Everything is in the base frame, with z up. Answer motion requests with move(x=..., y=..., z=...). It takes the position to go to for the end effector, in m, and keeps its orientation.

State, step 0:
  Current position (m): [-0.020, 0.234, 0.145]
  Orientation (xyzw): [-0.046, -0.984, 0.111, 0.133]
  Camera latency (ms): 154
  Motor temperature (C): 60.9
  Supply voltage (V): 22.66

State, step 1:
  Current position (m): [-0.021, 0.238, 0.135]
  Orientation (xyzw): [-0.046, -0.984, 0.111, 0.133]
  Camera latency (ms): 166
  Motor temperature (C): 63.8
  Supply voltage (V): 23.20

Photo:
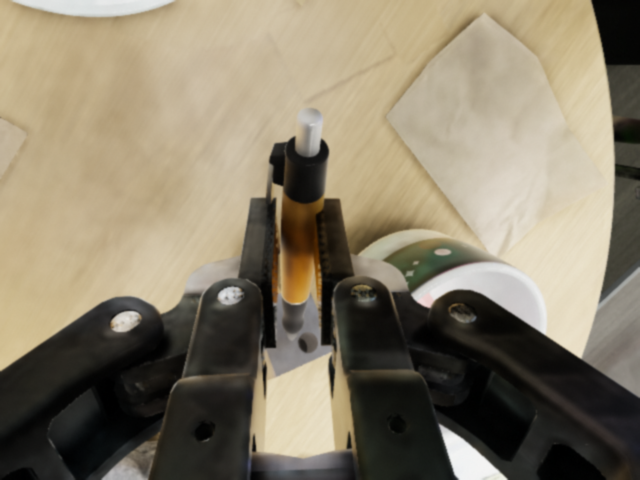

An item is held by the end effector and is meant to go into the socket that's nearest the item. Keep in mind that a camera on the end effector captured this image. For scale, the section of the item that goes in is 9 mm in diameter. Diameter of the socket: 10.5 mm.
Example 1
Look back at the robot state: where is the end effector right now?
[-0.021, 0.238, 0.135]
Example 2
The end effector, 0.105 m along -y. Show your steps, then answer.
Now at [-0.021, 0.238, 0.135]
Move by [0.000, -0.105, 0.000]
x: -0.021 + 0.000 = -0.021
y: 0.238 - 0.105 = 0.133
z: 0.135 + 0.000 = 0.135
So: move(x=-0.021, y=0.133, z=0.135)
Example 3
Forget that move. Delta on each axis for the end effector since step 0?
[-0.001, 0.004, -0.010]
